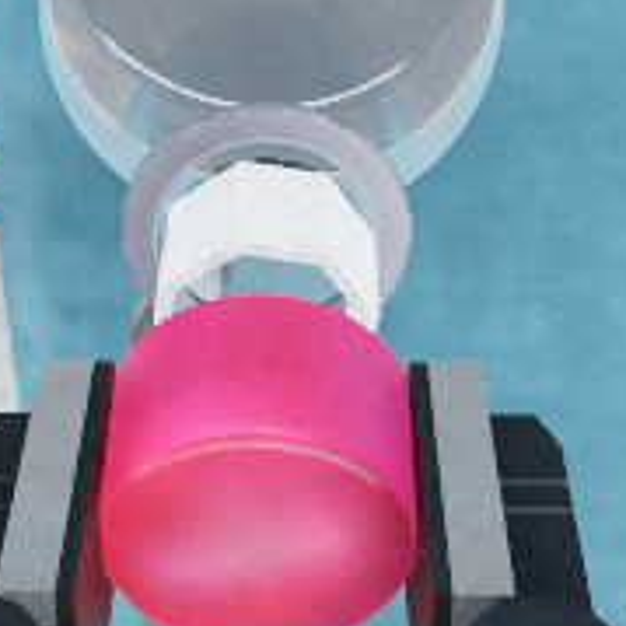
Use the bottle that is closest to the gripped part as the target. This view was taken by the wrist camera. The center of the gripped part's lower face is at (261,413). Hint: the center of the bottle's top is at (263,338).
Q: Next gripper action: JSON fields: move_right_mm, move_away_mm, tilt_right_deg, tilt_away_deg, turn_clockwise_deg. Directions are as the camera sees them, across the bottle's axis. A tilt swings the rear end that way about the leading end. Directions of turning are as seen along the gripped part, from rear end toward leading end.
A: {"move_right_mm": 0.0, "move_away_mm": 2.3, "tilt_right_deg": 1, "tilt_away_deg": -5, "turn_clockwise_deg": 0}
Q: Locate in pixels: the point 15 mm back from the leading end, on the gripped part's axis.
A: (256,521)
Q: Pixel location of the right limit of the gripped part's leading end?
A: (413,417)
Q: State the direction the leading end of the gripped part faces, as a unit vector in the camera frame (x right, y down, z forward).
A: [0.06, -0.70, 0.71]
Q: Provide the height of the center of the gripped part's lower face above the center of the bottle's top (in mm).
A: 15.9 mm
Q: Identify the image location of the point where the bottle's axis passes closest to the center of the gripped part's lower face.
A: (261,431)
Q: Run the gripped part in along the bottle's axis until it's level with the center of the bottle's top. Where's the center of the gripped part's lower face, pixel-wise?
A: (263,320)
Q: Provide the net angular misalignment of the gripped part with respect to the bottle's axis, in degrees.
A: 5°
